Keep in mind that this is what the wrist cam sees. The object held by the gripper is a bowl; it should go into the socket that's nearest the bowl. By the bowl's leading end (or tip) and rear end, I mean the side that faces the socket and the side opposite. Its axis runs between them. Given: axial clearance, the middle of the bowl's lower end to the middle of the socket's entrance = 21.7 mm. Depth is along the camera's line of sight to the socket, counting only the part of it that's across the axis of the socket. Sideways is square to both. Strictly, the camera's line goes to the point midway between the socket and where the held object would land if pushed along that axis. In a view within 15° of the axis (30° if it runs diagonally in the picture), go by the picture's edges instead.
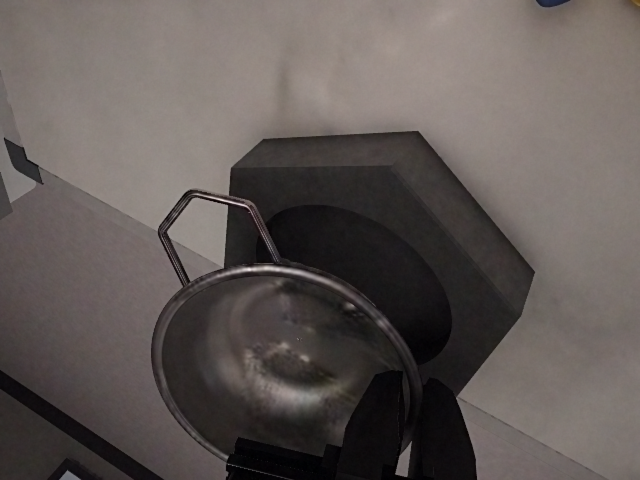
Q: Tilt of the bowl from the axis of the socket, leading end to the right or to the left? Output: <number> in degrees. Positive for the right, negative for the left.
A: -8

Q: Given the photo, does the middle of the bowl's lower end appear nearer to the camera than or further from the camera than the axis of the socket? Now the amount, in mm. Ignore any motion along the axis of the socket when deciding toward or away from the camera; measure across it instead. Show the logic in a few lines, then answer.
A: Leading end at (300, 338), socket at (346, 293)
Gap along the axis ≈ 21.7 mm
Pushed straight in, it lands at (325, 302)
Its miss has a component of 18.9 px further from the camera
Scale that way ≈ 1.44 px/mm
Offset = 18.9 / 1.44 = 13.1 mm
Answer: further, 13.1 mm

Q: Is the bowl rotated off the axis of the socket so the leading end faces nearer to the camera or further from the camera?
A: further
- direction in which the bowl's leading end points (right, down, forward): [0.20, -0.44, 0.88]
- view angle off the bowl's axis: 39 degrees
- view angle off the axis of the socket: 52 degrees
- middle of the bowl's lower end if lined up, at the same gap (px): (321, 331)
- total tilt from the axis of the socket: 22 degrees
